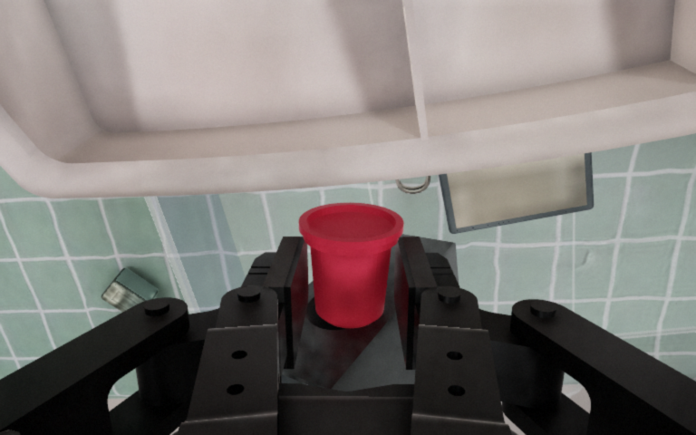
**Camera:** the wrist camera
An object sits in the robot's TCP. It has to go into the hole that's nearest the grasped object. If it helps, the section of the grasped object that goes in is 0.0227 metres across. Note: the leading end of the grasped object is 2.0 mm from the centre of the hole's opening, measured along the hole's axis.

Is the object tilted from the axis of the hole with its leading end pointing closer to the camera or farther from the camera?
Closer

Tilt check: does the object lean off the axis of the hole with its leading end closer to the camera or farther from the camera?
Closer

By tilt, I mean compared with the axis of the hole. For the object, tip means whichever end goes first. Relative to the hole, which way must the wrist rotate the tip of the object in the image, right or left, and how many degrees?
Right, 10 degrees

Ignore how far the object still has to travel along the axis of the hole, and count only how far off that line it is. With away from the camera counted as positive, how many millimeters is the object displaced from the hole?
-7.2 mm

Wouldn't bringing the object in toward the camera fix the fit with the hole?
No

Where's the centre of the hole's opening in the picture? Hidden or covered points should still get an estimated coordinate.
(342, 305)

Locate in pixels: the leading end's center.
(349, 312)

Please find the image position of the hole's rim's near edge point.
(347, 328)

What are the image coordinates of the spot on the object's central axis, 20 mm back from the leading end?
(350, 253)

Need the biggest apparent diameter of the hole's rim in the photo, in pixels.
76

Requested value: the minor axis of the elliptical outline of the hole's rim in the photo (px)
44

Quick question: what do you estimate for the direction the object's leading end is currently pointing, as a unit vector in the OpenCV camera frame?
[-0.01, 0.93, 0.37]

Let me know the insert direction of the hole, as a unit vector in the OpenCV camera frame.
[0.16, 0.88, 0.44]

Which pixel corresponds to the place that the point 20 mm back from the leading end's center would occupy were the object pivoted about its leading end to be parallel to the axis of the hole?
(338, 257)

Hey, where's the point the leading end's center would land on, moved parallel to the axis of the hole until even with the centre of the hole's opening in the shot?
(350, 318)
